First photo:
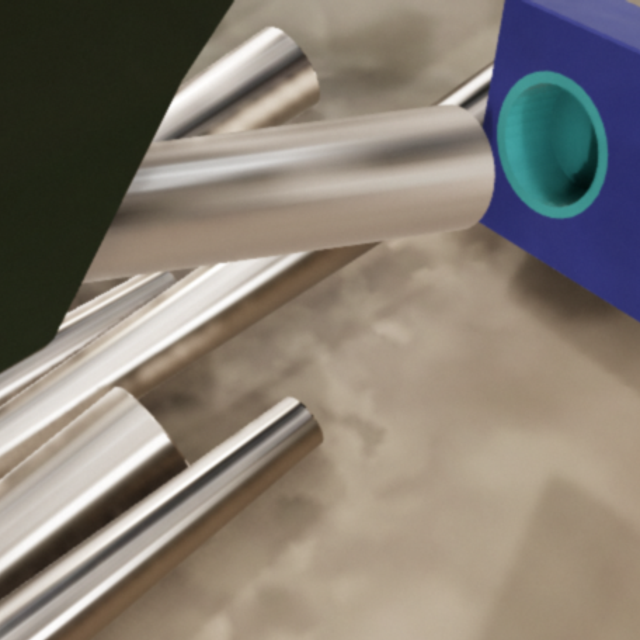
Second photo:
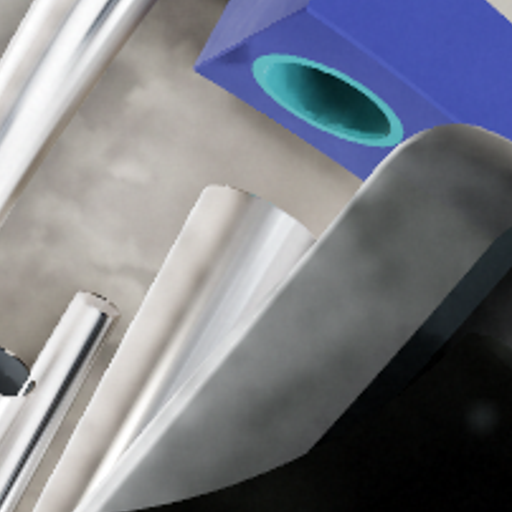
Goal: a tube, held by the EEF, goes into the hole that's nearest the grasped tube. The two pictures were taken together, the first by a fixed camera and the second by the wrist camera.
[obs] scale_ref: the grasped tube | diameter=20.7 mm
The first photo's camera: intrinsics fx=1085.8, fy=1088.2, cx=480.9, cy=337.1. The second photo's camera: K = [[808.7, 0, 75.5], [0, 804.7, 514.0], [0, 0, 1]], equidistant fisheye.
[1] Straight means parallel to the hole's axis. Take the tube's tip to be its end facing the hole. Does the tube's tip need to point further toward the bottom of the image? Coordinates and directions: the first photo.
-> No
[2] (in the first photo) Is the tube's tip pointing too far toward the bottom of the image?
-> Yes
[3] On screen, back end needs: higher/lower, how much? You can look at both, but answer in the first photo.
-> Lower, 5°
